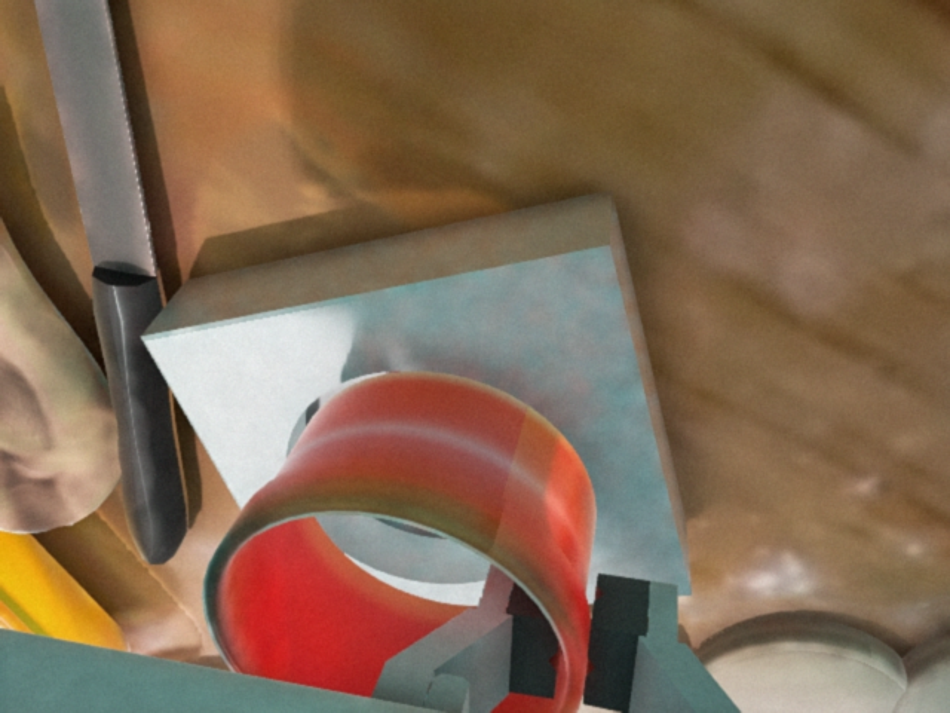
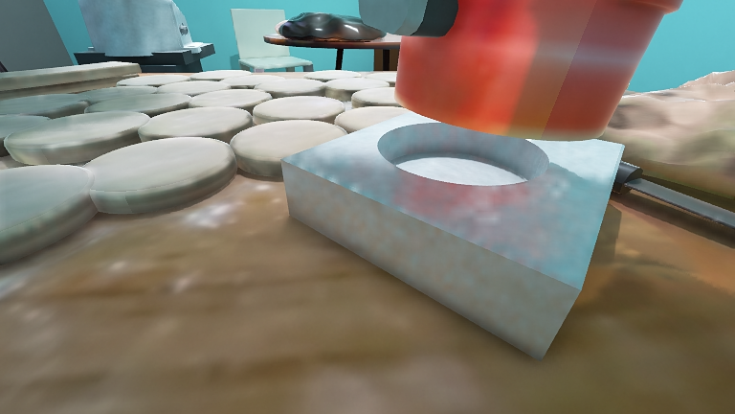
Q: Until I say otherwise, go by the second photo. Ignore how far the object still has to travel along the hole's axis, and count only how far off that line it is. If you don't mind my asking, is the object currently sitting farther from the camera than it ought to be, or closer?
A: closer

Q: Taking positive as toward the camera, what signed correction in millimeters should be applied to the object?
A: -16.8 mm

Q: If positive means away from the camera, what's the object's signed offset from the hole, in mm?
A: -16.8 mm

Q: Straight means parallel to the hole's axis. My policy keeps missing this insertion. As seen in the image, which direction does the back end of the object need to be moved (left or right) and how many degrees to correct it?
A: Left, 4 degrees

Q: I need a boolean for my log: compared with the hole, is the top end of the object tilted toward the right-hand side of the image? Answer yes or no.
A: yes

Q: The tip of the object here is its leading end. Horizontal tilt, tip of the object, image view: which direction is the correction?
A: Right

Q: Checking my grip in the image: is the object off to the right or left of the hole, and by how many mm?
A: Right, 8.5 mm

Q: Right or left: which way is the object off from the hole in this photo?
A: It's off to the right.

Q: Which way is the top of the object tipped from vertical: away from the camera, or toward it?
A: away

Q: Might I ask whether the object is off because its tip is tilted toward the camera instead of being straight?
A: Yes
